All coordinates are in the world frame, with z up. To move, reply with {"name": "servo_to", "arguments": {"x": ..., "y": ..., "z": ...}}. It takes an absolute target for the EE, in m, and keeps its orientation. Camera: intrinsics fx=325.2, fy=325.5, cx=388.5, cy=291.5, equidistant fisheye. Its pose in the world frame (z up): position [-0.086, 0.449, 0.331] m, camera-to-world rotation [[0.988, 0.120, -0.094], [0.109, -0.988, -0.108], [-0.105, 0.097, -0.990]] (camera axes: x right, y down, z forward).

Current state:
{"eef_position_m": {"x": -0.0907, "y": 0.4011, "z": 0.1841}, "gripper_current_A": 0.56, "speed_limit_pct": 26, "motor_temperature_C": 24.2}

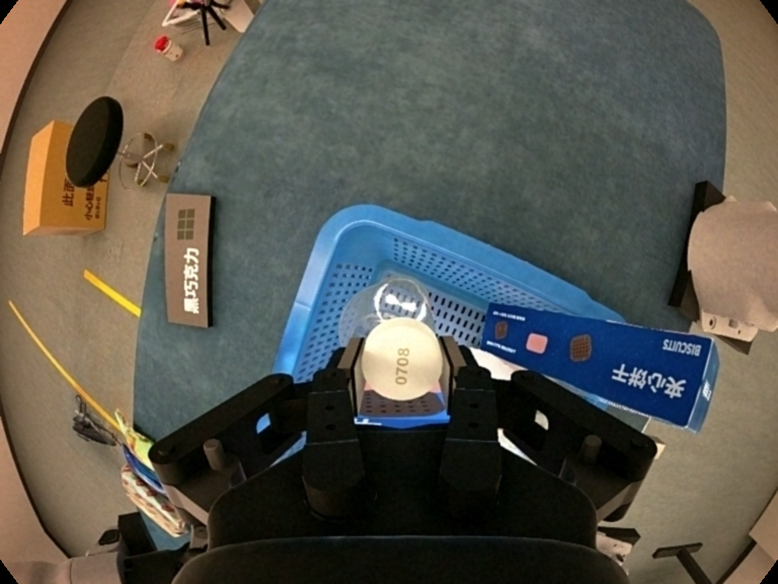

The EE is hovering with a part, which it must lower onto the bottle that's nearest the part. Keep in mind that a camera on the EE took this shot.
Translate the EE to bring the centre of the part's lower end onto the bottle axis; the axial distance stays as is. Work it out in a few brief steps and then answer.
Now at {"x": -0.0907, "y": 0.4011, "z": 0.1841}
Move by {"x": -0.0118, "y": -0.0012, "z": 0.0000}
x: -0.0907 - 0.0118 = -0.1025
y: 0.4011 - 0.0012 = 0.3999
z: 0.1841 + 0.0000 = 0.1841
Answer: {"name": "servo_to", "arguments": {"x": -0.1025, "y": 0.3999, "z": 0.1841}}
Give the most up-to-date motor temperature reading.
24.2 C
